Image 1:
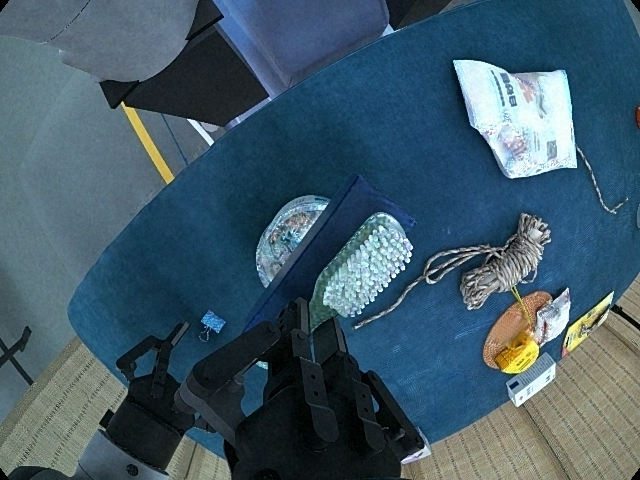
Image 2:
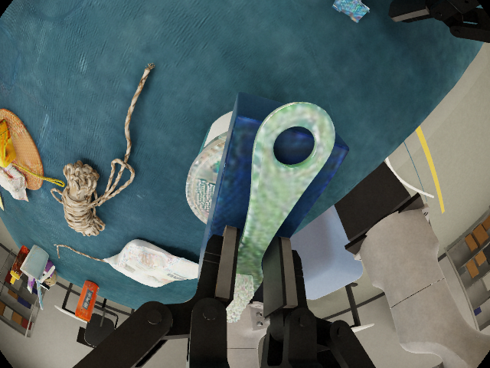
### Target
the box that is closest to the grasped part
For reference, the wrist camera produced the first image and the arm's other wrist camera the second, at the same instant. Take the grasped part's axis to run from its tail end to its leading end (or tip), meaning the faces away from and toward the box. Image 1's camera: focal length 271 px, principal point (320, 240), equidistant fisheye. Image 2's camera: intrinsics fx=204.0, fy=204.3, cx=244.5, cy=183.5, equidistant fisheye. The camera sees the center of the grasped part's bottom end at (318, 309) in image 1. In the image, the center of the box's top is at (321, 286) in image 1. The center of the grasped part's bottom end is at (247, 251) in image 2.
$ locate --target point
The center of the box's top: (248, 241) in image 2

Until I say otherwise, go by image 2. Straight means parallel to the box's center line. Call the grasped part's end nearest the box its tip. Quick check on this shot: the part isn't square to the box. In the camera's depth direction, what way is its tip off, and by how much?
Away from the camera, 7°
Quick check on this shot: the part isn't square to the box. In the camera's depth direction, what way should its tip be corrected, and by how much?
Toward the camera, 7°
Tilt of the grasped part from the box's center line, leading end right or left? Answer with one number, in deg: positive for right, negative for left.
-1
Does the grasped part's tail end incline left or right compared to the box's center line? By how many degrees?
1° right
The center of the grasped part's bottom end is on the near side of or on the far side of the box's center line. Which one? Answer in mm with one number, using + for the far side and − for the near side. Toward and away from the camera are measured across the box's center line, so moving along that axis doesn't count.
-11
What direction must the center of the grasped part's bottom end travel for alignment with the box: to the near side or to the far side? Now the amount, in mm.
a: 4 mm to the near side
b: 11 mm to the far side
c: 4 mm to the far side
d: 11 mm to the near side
b
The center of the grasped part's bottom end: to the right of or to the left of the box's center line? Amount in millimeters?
1 mm left
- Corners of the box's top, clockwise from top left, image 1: (359, 175), (418, 222), (293, 365), (239, 336)
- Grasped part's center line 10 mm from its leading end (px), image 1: (317, 318)
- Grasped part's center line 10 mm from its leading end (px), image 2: (248, 266)
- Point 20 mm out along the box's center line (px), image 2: (249, 269)
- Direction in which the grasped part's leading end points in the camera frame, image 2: [-0.04, -0.55, 0.83]
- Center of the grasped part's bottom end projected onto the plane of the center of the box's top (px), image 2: (246, 231)
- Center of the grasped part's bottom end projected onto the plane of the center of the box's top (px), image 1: (317, 299)
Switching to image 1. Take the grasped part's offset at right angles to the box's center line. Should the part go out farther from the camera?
No
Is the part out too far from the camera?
Yes
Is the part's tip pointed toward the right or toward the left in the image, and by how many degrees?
Toward the right, 4°
